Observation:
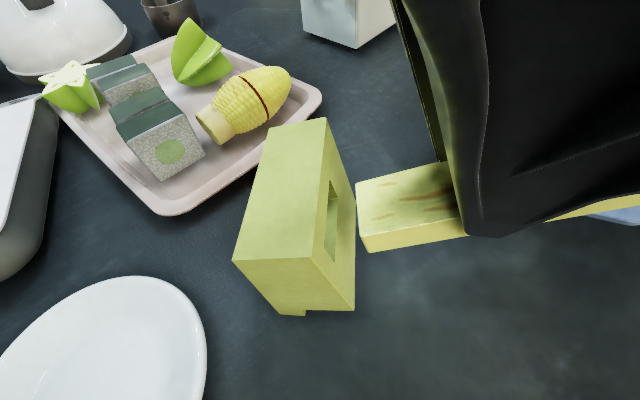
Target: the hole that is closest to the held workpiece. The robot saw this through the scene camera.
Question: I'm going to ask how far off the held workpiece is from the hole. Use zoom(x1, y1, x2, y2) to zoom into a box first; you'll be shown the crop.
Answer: zoom(290, 120, 480, 310)
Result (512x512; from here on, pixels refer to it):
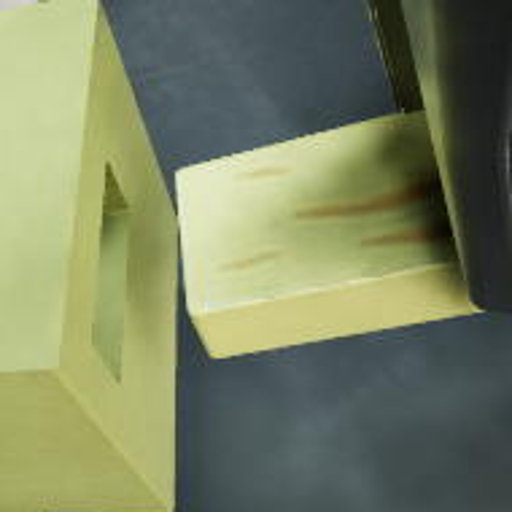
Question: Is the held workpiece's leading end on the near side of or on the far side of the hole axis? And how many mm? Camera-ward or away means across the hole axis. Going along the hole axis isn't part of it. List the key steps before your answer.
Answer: Leading end at (190, 260), hole at (113, 268)
Gap along the axis ≈ 9.1 mm
Pushed straight in, it lands at (124, 266)
Its miss has a component of 11.5 px to the far side
Scale that way ≈ 1.86 px/mm
Offset = 11.5 / 1.86 = 6.2 mm
=> 6.2 mm to the far side
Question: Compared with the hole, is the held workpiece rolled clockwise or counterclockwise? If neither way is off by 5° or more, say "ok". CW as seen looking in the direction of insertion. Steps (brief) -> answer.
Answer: Across its leading end, its midline runs from (183, 194) to (197, 339)
Matched to the hole, that would run from (181, 187) to (200, 345)
So it's rolled about 7° clockwise
=> Clockwise
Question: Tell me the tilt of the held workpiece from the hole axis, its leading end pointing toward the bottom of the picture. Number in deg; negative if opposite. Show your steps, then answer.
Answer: Leading end at (190, 260)
30 mm back along its center line: (427, 208)
If it were straight, that would be at (433, 239)
The difference has a component of 31.8 px toward the top of the picture
At about 8.15 px/mm, that's 31.8 / 8.15 = 3.9 mm
Its back end leans asin(3.9 / 30) = 7° that way, so its leading end points toward the bottom of the picture
=> 7
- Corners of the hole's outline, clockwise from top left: (106, 157), (129, 211), (120, 385), (91, 343)
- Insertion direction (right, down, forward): [-0.95, 0.10, 0.29]
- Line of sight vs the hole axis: 75°
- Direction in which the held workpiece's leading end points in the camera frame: [-0.93, 0.23, 0.29]
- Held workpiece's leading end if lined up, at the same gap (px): (182, 262)
